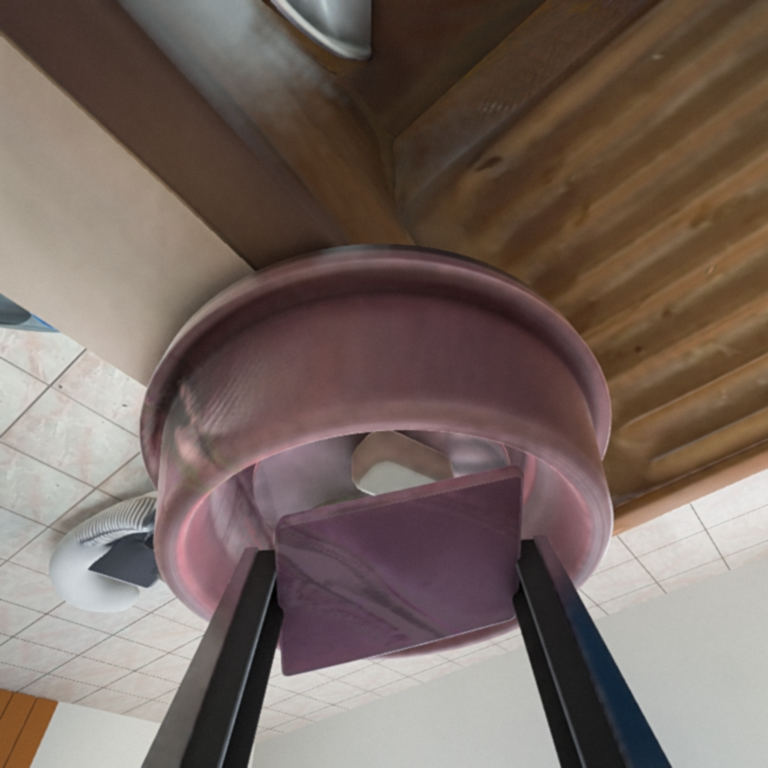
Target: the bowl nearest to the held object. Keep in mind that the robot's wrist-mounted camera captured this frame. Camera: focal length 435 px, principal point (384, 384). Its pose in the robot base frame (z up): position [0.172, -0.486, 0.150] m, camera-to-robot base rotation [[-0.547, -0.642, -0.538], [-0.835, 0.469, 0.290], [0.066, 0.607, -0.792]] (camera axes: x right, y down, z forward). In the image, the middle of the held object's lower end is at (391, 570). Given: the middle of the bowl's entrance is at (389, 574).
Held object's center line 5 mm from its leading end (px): (391, 583)
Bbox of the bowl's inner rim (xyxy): [178, 429, 586, 656]
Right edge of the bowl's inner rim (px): (585, 556)
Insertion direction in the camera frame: [-0.07, -0.61, 0.79]
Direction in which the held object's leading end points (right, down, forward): [-0.01, -0.45, 0.89]
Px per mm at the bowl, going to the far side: 1.4
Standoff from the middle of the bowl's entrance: 10.1 mm
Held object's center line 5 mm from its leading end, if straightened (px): (392, 585)
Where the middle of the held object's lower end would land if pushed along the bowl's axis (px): (388, 543)
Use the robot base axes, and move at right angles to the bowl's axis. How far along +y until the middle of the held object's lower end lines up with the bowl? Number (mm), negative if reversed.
10.8
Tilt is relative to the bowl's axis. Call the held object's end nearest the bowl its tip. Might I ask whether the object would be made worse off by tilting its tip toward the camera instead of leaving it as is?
No
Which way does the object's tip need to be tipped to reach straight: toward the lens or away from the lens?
Toward the lens, by 11°.
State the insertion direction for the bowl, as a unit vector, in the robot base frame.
[0.00, 0.00, -1.00]
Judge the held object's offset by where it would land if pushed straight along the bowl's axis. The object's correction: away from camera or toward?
Away from the camera.
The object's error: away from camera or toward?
Toward the camera.
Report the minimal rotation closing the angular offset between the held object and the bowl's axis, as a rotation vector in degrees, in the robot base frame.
[-3, -11, 0]
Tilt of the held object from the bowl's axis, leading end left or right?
Right
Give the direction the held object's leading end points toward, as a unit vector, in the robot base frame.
[-0.19, 0.06, -0.98]
